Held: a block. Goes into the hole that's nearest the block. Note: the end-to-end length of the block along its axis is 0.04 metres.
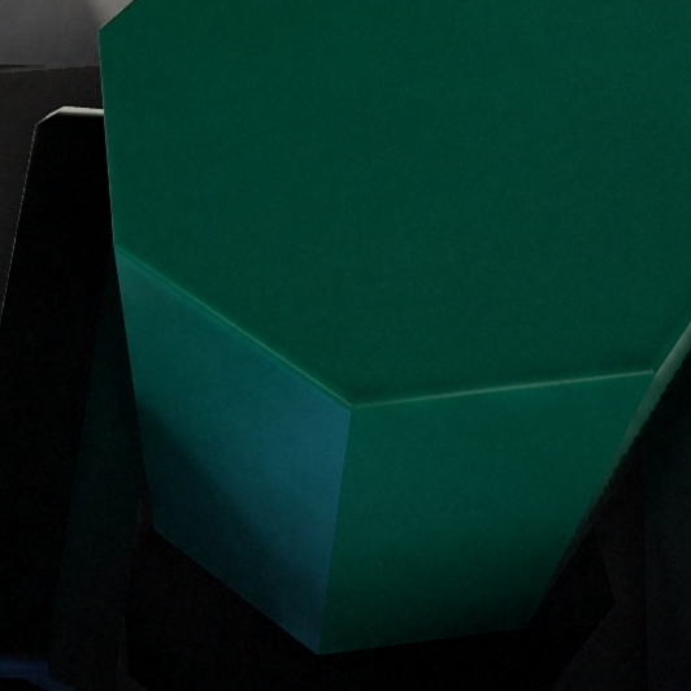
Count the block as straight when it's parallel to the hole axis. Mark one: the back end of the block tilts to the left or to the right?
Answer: left
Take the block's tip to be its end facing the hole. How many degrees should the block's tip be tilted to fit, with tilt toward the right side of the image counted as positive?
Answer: -2°
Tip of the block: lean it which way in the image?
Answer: Left
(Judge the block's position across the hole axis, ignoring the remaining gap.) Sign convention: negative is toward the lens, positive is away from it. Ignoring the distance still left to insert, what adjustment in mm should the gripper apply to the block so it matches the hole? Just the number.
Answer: -7.8
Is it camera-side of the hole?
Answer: No.
